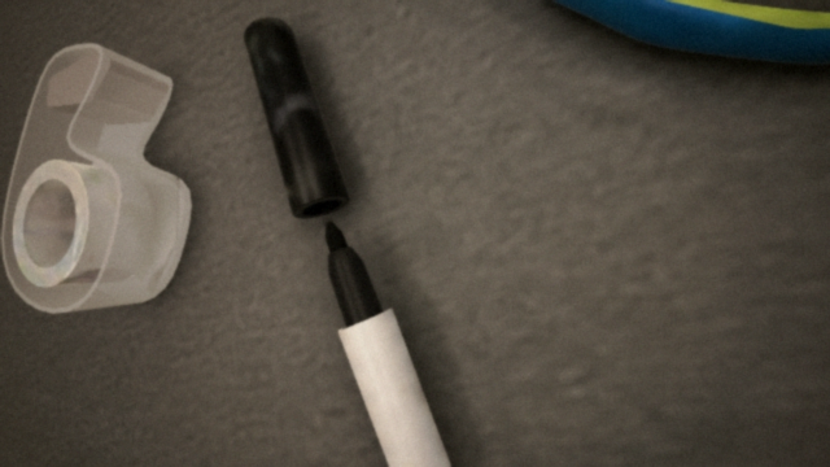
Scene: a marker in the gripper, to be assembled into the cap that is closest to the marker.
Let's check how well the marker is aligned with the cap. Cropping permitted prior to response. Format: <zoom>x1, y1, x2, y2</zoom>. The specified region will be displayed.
<zoom>160, 120, 420, 380</zoom>
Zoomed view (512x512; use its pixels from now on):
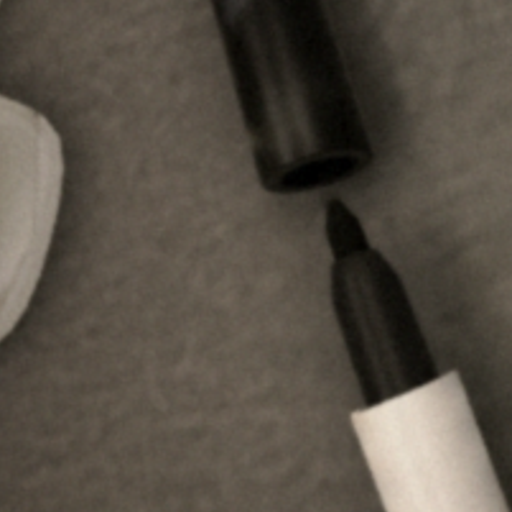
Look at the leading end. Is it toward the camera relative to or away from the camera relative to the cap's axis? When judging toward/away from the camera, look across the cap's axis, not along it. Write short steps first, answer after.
Leading end at (332, 201), cap at (319, 172)
Gap along the axis ≈ 6.2 mm
Pushed straight in, it lands at (316, 151)
Its miss has a component of 21.6 px toward the camera
Scale that way ≈ 2.49 px/mm
Offset = 21.6 / 2.49 = 8.7 mm
Answer: Toward
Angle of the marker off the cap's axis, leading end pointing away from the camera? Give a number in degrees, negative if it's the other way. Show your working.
If it were straight, the marker would be seen about 76° from end-on
It's seen about 76° from end-on
Its back end leans 76 - 76 = 0°
Answer: 0
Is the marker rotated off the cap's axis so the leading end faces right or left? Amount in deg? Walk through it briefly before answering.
Leading end at (332, 201)
30 mm back along its center line: (429, 452)
If it were straight, that would be at (414, 459)
The difference has a component of 16.4 px right
At about 9.39 px/mm, that's 16.4 / 9.39 = 1.7 mm
Its back end leans asin(1.7 / 30) = 3° that way, so its leading end points left
Answer: Left, 3°
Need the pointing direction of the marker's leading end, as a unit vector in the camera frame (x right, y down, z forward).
[-0.38, -0.91, 0.13]
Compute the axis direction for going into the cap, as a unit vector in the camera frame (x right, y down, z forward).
[-0.33, -0.93, 0.15]
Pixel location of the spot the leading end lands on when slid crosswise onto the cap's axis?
(334, 218)
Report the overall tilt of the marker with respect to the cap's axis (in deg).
3°
